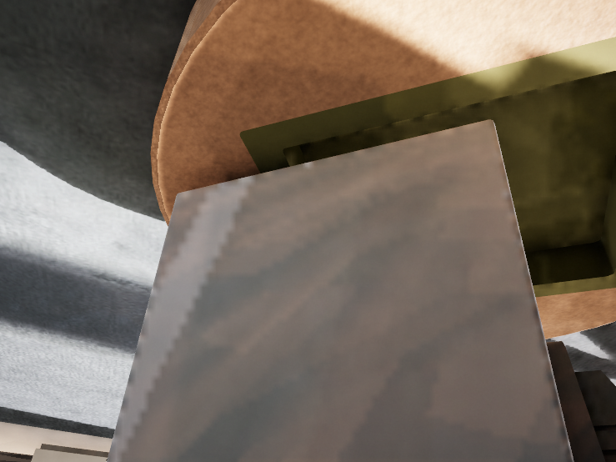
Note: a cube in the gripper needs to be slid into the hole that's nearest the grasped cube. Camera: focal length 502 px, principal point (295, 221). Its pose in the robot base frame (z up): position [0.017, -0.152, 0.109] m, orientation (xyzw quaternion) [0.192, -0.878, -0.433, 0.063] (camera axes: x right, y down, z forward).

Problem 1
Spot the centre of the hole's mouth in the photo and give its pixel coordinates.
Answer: (467, 220)

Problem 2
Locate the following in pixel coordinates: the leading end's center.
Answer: (361, 251)

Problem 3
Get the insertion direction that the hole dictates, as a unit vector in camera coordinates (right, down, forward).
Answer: [0.06, -0.78, 0.62]

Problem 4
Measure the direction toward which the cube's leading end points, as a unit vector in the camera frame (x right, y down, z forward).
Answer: [0.05, -0.78, 0.63]

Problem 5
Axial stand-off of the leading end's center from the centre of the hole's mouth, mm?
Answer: 6.7 mm

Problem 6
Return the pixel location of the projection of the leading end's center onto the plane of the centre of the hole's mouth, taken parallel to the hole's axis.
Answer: (360, 231)

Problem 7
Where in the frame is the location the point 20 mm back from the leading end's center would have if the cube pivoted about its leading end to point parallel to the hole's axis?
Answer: (363, 322)

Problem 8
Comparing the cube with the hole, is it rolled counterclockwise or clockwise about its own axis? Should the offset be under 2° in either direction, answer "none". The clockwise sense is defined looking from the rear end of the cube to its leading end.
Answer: none

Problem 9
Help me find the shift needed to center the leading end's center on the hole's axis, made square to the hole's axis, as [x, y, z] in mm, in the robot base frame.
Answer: [-21.7, -16.4, 0.0]

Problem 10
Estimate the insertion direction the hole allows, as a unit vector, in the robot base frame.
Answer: [0.00, 0.00, -1.00]

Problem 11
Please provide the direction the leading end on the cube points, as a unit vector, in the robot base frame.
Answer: [0.00, 0.01, -1.00]

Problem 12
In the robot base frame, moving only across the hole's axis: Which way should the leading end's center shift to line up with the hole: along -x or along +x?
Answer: -x

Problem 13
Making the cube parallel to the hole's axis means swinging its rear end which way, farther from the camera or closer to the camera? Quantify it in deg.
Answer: 0.5° farther

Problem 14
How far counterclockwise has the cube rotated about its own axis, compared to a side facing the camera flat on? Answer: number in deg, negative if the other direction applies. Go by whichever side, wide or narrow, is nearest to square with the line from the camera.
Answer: 13.8

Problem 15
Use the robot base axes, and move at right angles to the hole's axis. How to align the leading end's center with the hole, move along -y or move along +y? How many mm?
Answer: 16.4 mm -y
